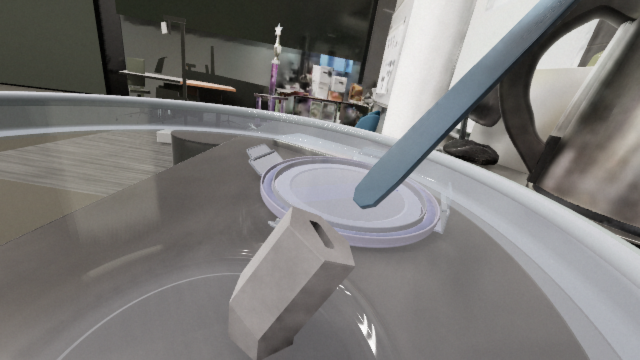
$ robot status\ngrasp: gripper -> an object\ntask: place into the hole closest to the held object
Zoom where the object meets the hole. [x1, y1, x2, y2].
[260, 100, 490, 330]
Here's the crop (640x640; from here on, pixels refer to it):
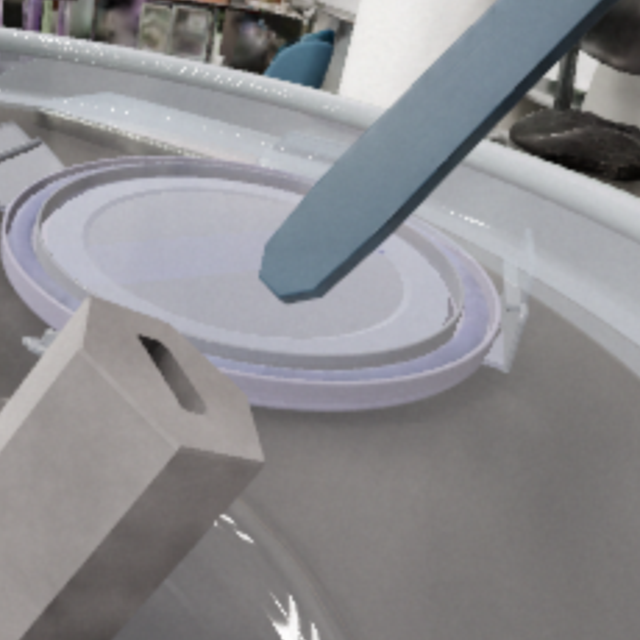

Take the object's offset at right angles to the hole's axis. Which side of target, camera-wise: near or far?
Far.

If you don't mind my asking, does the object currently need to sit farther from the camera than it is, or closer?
closer

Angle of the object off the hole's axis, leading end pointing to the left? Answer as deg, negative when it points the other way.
5

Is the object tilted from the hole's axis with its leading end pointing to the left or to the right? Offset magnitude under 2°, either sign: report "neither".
left

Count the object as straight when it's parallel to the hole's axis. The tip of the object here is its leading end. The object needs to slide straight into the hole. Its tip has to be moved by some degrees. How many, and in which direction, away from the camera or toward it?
8 degrees, away from the camera.

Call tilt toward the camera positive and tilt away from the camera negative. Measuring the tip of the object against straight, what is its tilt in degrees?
+8°

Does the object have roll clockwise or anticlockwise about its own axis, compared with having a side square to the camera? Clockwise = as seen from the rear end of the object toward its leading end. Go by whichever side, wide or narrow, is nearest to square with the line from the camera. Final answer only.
clockwise

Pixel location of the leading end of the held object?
(271, 291)

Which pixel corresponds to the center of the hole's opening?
(173, 373)

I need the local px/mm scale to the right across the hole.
8.8

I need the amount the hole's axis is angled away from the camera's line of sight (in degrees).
68

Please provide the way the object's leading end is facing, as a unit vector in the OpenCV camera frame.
[-0.69, 0.72, 0.09]

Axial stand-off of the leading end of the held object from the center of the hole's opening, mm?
14.2 mm

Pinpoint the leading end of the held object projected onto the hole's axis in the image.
(249, 279)

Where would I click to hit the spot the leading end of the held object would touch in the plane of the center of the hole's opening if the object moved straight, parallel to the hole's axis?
(196, 383)
